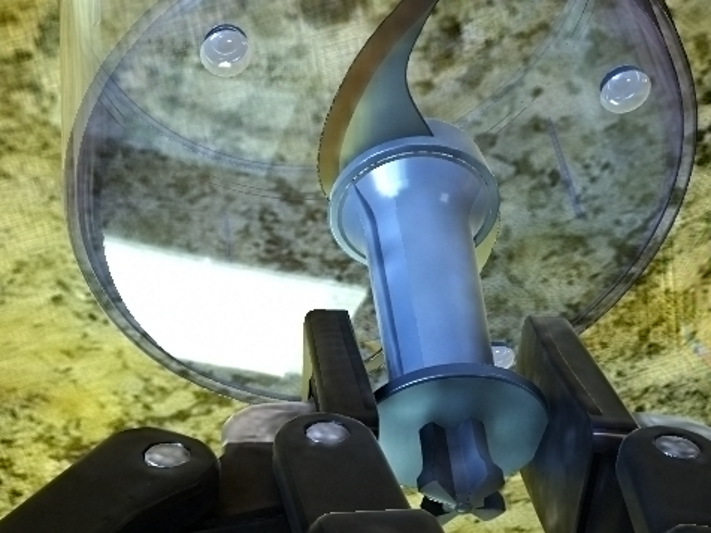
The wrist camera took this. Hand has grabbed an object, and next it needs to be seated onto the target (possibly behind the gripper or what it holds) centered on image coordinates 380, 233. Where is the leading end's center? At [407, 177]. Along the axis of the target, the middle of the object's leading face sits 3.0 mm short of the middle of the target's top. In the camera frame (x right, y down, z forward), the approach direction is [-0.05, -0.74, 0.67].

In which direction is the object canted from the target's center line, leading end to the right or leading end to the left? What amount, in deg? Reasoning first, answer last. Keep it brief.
Leading end at [407, 177]
50 mm back along its center line: [444, 399]
If it were straight, that would be at [463, 396]
The difference has a component of 19.3 px to the left
At about 7.06 px/mm, that's 19.3 / 7.06 = 2.7 mm
Its back end leans asin(2.7 / 50) = 3° that way, so its leading end points to the right
So: 3 deg right
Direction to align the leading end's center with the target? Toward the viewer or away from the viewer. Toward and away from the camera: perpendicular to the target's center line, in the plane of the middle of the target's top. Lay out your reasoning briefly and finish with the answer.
Leading end at [407, 177], target at [380, 233]
Gap along the axis ≈ 3.0 mm
Pushed straight on, it lands at [404, 166]
Its miss has a component of 58.7 px toward the viewer
Scale that way ≈ 4.16 px/mm
Offset = 58.7 / 4.16 = 14.1 mm
So: away
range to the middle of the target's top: 20.8 cm
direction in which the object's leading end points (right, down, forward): [0.00, -0.75, 0.66]
